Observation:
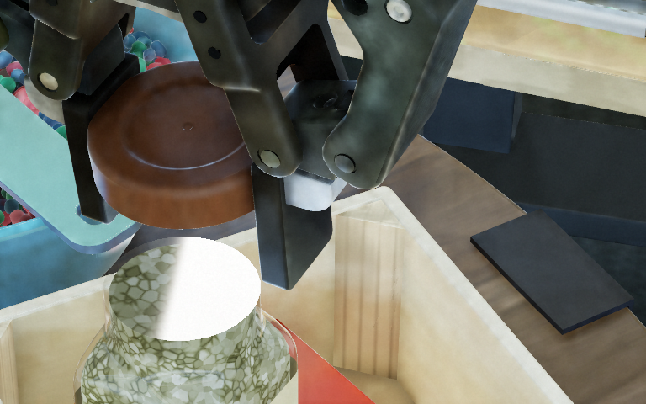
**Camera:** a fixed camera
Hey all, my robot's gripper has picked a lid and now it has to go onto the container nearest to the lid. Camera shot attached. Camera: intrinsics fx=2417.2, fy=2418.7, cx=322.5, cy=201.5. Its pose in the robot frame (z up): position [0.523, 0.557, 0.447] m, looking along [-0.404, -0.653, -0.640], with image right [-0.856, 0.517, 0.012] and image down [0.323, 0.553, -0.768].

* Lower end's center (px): (193, 161)
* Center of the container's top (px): (181, 286)
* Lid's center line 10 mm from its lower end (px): (188, 128)
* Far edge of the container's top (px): (180, 235)
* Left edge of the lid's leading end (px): (93, 171)
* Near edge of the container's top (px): (183, 341)
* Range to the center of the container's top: 56.5 cm
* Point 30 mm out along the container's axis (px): (178, 187)
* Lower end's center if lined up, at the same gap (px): (177, 167)

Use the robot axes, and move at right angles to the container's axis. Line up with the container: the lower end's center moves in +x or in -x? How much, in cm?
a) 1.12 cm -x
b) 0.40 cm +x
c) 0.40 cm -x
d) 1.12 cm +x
b

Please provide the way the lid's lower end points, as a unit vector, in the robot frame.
[-0.11, 0.00, -0.99]

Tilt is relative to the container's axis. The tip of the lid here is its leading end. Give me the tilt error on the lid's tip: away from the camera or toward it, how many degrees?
Away from the camera, 3°

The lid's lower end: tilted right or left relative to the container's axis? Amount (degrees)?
5 degrees right

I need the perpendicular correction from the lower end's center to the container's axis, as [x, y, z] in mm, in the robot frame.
[4.0, 0.1, 0.0]

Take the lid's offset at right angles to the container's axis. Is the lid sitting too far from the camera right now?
Yes

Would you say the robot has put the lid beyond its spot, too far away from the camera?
Yes
